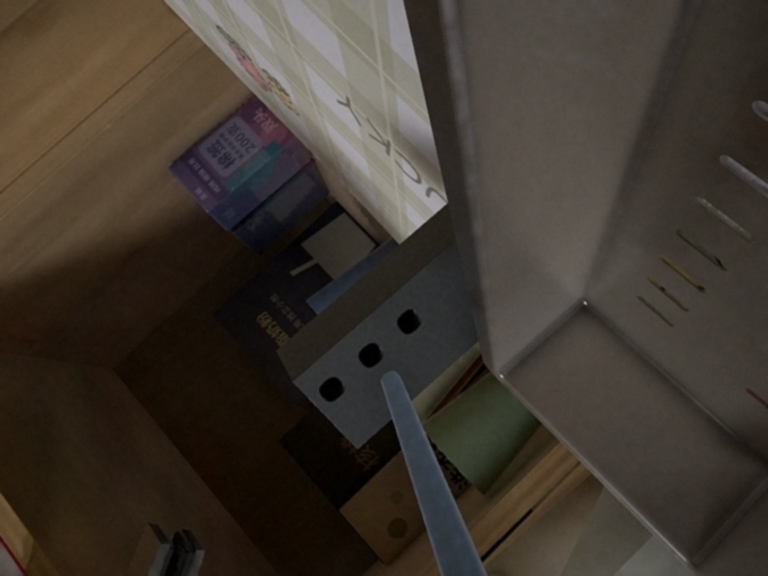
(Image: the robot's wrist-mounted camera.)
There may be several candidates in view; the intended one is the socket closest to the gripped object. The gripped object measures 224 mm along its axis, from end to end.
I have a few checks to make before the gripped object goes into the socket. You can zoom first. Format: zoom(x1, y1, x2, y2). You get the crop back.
zoom(320, 270, 490, 440)
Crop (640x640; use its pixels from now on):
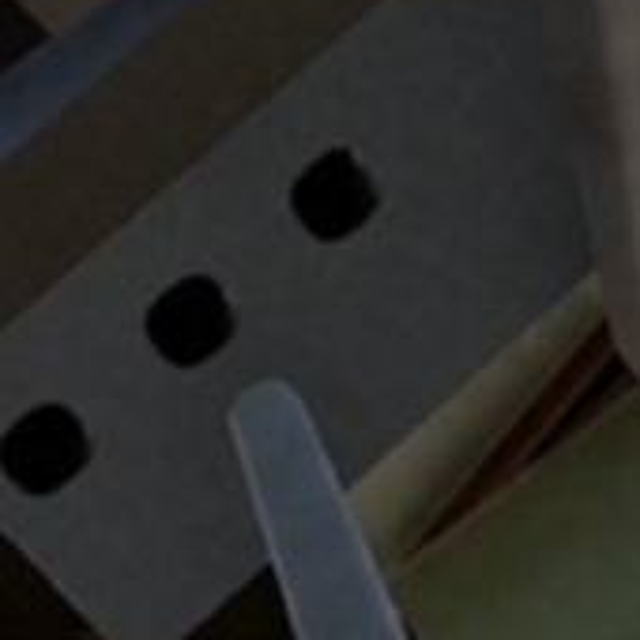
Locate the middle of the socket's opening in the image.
(191, 321)
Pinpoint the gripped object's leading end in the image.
(266, 410)
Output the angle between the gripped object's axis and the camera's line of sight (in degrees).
25.4°
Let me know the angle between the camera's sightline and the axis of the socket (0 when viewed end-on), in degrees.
28.6°
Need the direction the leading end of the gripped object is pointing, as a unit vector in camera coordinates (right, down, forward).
[-0.14, -0.27, 0.95]
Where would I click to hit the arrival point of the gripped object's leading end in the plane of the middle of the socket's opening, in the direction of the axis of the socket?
(158, 288)
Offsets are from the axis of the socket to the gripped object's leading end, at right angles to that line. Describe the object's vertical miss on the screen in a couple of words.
Too far up
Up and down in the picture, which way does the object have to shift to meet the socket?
Down
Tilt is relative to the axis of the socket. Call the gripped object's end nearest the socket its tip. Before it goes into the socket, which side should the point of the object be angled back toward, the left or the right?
It should be angled back toward the left.
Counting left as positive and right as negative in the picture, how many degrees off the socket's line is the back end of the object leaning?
11.5°
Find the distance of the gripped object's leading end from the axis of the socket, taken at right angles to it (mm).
4 mm
